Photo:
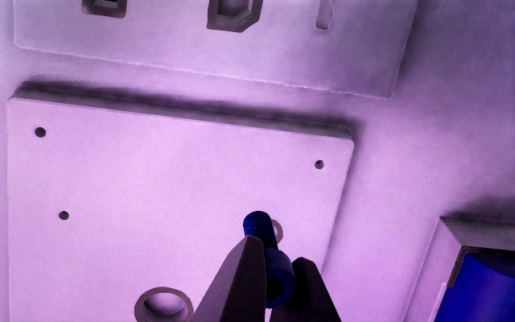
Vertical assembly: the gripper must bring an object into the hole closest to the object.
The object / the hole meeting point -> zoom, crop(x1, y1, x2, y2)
crop(110, 10, 420, 320)
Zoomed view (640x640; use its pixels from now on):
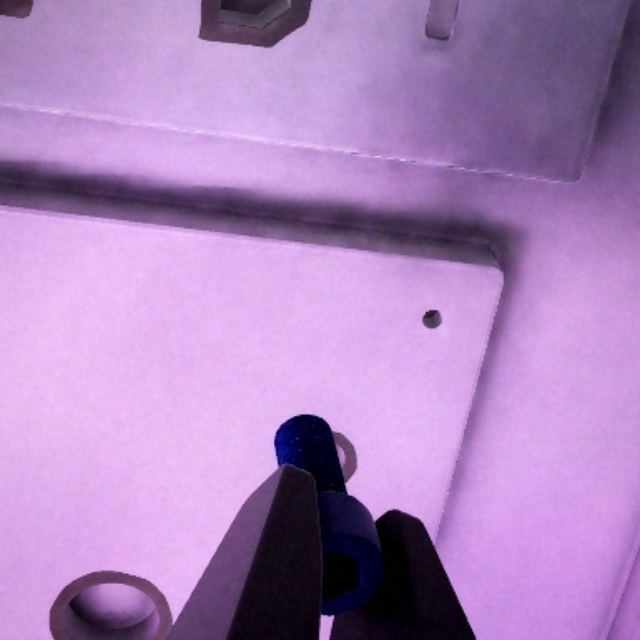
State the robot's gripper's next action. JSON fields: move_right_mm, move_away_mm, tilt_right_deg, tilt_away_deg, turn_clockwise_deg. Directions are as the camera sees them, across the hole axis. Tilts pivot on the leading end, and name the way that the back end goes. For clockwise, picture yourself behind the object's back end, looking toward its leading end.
{"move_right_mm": 1.8, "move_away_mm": 24.4, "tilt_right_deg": 0, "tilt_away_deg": -3, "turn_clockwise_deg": 0}
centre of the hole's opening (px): x=320, y=461
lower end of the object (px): x=302, y=436
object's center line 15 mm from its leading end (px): x=315, y=503
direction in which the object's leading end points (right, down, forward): [-0.11, -0.47, 0.88]
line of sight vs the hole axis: 33 degrees
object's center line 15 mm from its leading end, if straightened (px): x=314, y=497
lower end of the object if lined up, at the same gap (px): x=343, y=572
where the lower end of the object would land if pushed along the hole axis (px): x=283, y=339
